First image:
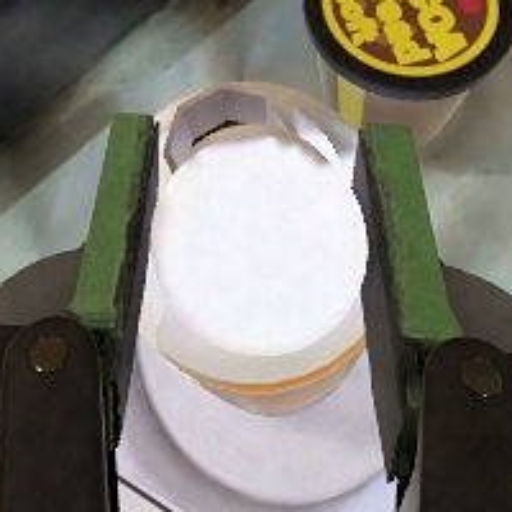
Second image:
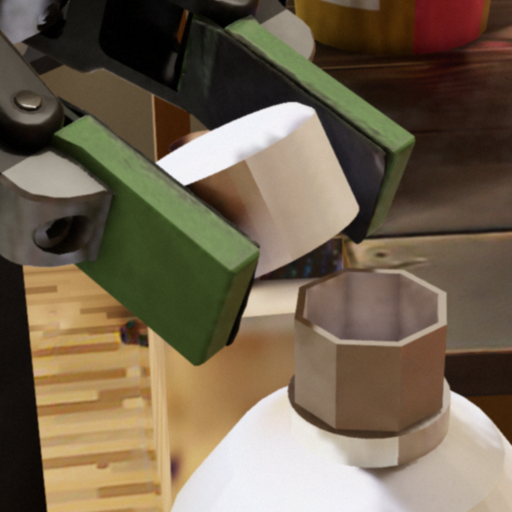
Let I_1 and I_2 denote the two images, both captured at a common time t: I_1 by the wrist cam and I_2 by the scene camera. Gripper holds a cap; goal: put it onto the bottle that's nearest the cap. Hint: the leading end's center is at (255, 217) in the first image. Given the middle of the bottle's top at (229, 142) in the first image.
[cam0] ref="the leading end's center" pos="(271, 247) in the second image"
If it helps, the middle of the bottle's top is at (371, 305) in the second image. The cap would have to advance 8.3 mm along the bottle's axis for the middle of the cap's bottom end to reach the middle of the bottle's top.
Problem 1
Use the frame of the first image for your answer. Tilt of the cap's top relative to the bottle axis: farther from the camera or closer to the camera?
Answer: closer
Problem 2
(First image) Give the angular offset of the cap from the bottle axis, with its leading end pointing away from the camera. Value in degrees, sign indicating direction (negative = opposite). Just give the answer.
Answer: 27.9
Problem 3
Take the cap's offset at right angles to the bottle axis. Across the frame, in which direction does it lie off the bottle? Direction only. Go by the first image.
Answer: right
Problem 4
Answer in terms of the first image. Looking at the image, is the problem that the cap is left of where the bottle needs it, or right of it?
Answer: It's right of it.
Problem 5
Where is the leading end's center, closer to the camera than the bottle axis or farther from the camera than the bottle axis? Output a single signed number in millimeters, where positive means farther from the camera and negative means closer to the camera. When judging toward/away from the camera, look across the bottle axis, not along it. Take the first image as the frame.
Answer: -17.9
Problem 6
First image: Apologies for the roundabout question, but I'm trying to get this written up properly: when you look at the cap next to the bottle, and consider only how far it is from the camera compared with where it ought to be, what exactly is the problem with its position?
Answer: It's too close to the camera
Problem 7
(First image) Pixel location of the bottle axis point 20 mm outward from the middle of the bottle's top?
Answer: (220, 102)
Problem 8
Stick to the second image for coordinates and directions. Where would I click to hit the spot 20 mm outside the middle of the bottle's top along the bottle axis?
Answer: (374, 201)
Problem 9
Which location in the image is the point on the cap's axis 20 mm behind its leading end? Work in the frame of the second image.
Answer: (221, 142)
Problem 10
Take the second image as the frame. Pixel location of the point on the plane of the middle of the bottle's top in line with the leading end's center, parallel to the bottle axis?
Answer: (271, 289)
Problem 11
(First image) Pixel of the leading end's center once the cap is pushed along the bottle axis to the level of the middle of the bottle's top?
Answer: (257, 229)
